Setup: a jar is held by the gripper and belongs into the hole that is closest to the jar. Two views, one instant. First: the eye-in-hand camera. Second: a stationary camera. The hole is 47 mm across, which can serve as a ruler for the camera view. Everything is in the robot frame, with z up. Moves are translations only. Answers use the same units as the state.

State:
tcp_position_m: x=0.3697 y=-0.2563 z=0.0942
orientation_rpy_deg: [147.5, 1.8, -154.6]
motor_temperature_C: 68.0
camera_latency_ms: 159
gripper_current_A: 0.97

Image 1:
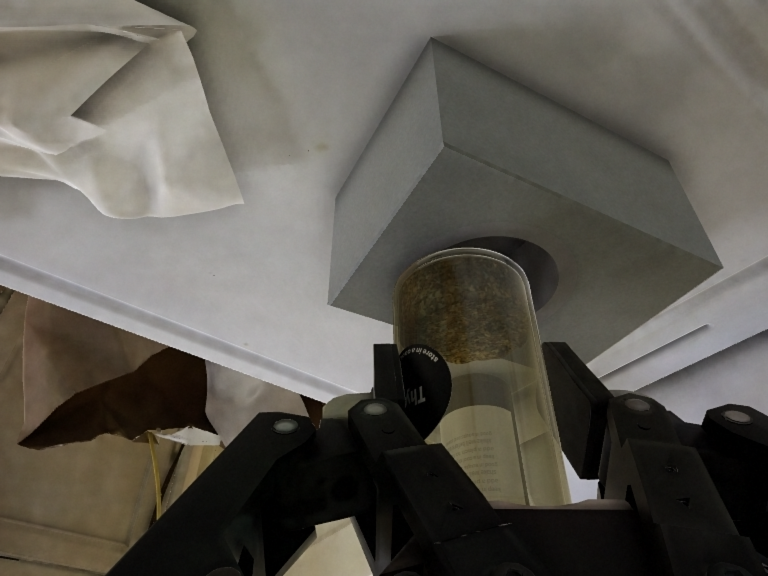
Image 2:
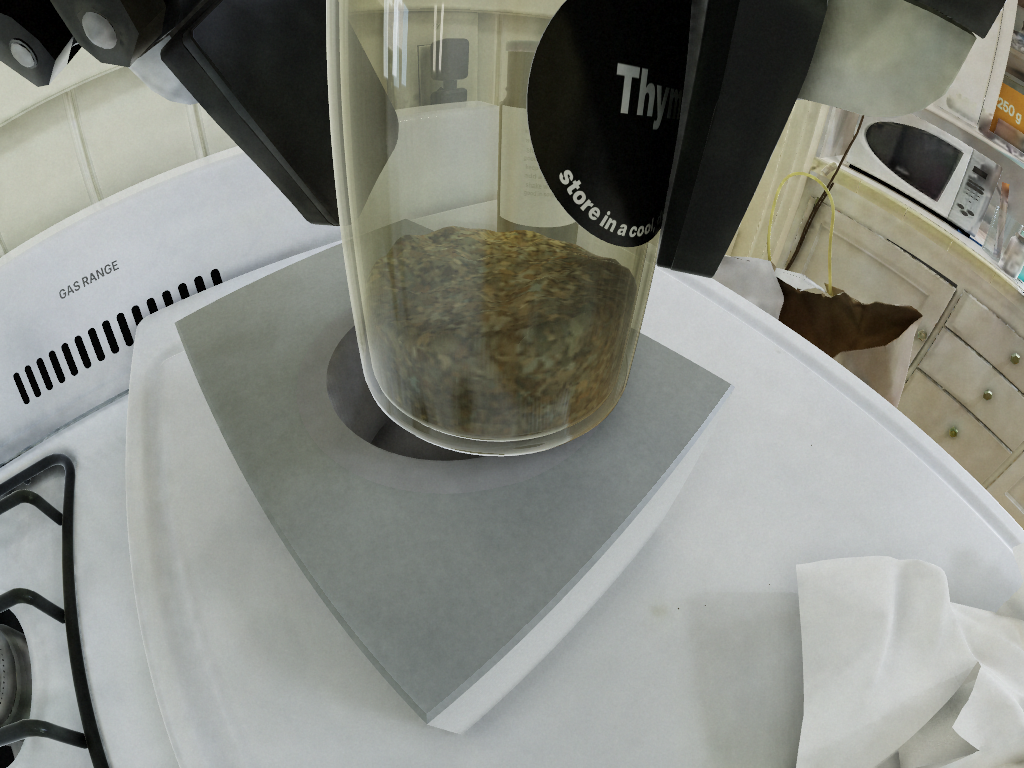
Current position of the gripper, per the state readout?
x=0.3697 y=-0.2563 z=0.0942
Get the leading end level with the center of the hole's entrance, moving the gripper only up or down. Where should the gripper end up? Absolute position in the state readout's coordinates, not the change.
x=0.3697 y=-0.2563 z=0.0927
